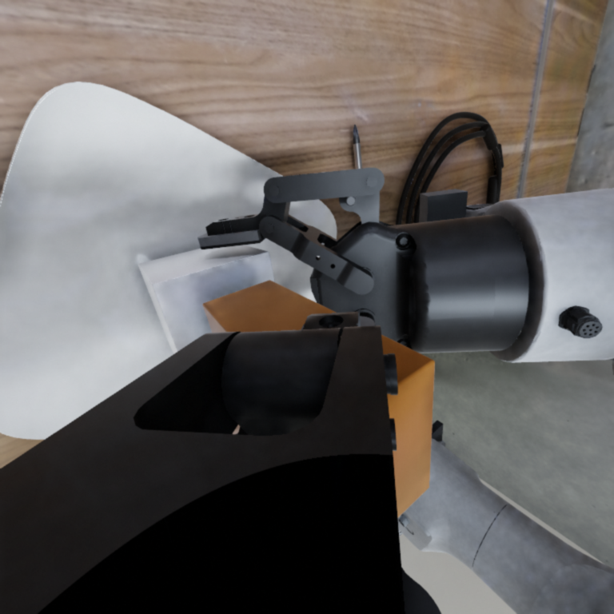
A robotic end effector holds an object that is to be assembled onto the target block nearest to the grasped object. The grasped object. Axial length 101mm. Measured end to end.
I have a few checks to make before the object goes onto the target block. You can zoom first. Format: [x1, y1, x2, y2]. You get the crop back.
[90, 220, 330, 460]
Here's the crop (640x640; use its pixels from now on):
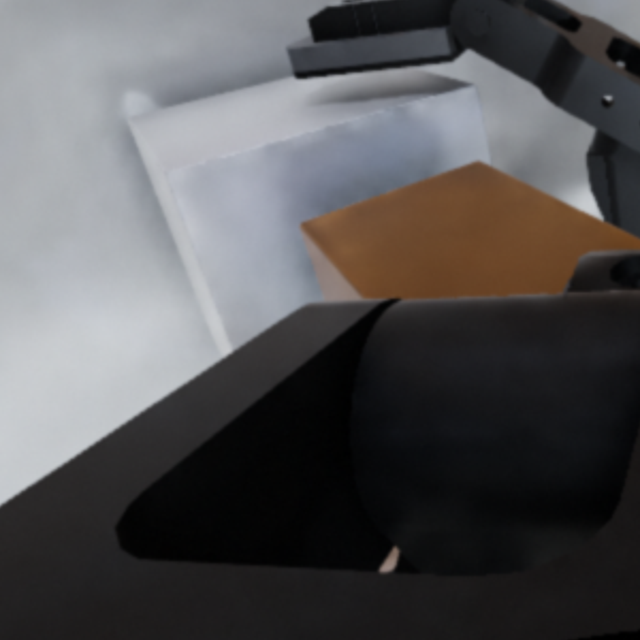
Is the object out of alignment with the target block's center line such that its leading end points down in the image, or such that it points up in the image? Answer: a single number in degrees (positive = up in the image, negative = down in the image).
0
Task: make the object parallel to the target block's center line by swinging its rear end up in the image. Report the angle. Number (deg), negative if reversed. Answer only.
0
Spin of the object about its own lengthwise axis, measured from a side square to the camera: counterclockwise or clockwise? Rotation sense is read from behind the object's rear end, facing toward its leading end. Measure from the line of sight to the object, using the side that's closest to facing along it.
clockwise
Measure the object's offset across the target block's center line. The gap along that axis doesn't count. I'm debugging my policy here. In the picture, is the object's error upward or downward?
Downward
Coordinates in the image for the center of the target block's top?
[375, 263]
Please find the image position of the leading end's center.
[426, 308]
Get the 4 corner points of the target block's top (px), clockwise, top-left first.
[162, 172], [478, 82], [526, 328], [269, 450]
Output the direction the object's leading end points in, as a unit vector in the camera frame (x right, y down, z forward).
[-0.54, -0.29, 0.79]
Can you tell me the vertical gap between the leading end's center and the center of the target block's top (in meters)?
0.0174 m
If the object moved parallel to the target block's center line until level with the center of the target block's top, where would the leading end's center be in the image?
[394, 281]
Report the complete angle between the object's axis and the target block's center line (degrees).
2 degrees
